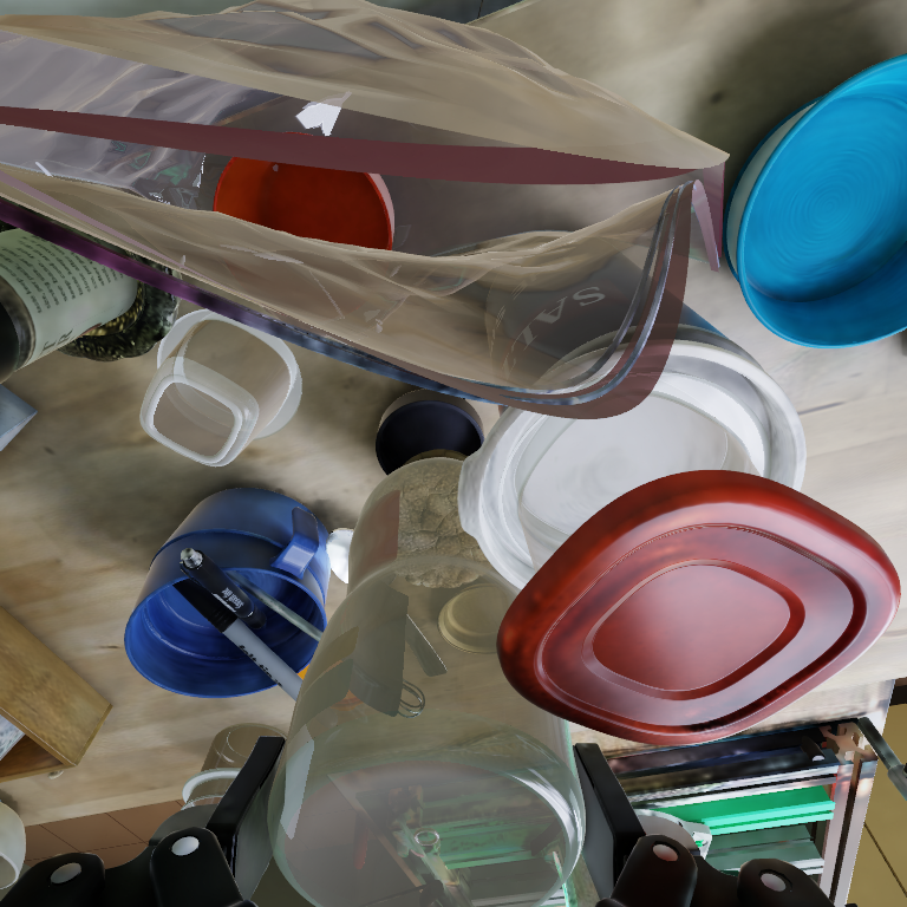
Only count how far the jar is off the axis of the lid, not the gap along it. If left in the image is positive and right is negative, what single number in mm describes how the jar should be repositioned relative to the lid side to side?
+7.5 mm
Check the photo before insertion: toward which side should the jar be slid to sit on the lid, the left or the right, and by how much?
The left, 7.5 mm
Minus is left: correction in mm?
-7.5 mm
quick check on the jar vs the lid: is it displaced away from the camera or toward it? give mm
away from the camera, 18.9 mm
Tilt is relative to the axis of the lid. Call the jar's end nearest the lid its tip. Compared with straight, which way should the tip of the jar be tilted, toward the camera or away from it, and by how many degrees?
Toward the camera, 9°
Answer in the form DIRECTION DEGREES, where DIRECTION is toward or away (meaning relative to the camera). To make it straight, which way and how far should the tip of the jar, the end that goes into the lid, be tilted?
toward 9
